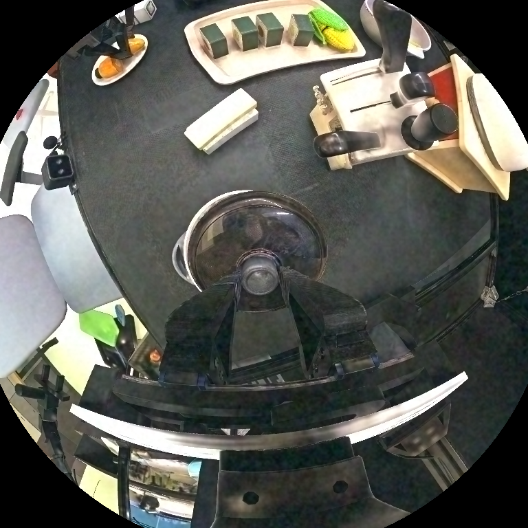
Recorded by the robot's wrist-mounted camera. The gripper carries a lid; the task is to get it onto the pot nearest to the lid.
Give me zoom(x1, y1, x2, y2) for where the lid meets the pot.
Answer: zoom(110, 110, 390, 390)
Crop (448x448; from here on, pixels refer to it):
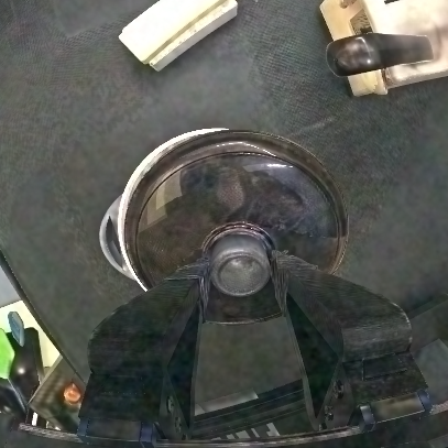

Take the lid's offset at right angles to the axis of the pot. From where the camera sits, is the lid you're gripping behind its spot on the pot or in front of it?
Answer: In front

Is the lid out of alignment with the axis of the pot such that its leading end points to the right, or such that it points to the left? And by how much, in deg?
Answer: left, 3°

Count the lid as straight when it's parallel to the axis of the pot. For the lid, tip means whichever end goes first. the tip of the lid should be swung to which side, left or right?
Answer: right

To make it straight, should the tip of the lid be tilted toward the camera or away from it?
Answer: The tip should be tilted 14° away from the camera.

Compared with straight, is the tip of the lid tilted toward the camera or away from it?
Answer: The tip is tilted 14° toward the camera.
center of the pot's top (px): (217, 234)
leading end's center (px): (237, 239)
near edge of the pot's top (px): (220, 127)
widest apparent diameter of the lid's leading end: 218 px
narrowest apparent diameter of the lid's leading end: 188 px
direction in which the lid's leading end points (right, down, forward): [-0.08, -0.55, 0.83]
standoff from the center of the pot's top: 14.8 mm
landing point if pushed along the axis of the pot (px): (237, 231)
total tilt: 14°
